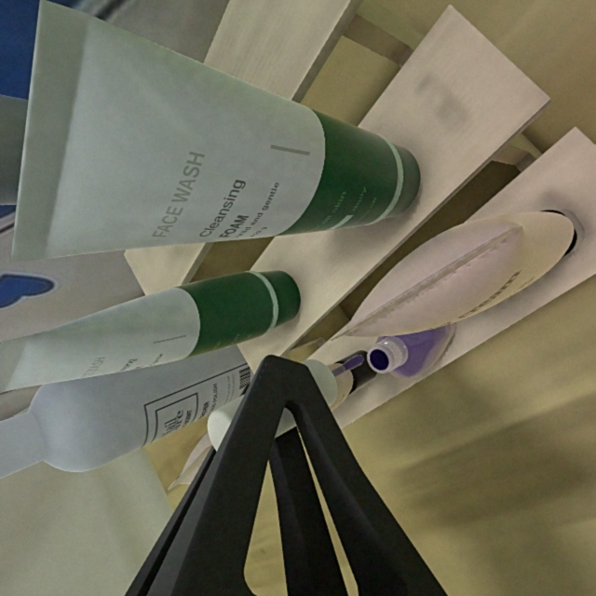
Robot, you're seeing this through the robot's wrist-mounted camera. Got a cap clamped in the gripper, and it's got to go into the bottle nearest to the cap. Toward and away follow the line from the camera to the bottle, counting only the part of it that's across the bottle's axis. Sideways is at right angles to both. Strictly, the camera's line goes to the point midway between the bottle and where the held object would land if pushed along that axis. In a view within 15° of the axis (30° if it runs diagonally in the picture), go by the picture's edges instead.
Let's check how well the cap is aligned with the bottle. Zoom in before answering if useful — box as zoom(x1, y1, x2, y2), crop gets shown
zoom(290, 300, 390, 400)
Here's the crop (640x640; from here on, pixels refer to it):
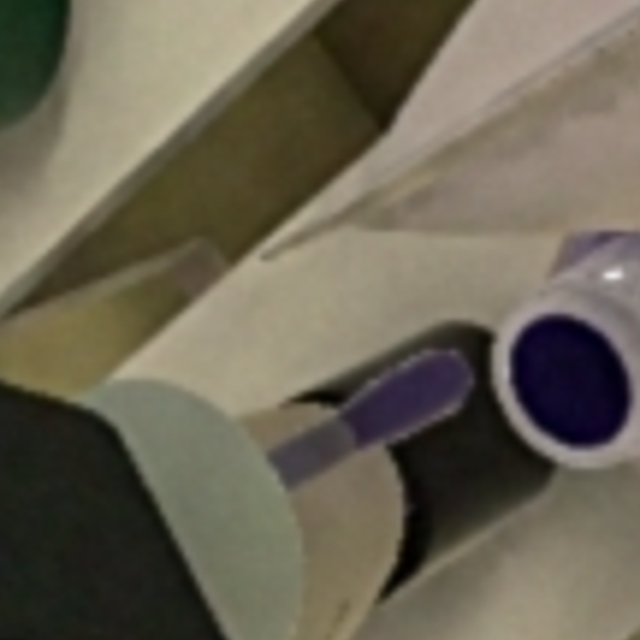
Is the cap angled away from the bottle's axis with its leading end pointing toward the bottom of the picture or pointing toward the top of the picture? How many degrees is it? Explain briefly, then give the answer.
Leading end at (451, 373)
20 mm back along its center line: (259, 482)
If it were straight, that would be at (258, 479)
The difference has a component of 2.8 px toward the bottom of the picture
At about 18.32 px/mm, that's 2.8 / 18.32 = 0.2 mm
Its back end leans asin(0.2 / 20) = 1° that way, so its leading end points toward the top of the picture
=> 1 degree up
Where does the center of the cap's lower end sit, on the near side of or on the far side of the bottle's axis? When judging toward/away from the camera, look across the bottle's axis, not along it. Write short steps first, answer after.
Leading end at (451, 373), bottle at (568, 382)
Gap along the axis ≈ 13.8 mm
Pushed straight in, it lands at (565, 310)
Its miss has a component of 34.4 px to the near side
Scale that way ≈ 12.48 px/mm
Offset = 34.4 / 12.48 = 2.8 mm
=> Near side
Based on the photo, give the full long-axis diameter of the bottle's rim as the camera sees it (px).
141
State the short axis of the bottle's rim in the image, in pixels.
111
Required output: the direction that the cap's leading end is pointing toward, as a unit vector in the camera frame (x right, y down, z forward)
[0.65, -0.19, 0.73]
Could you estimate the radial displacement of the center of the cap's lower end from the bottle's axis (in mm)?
4.9
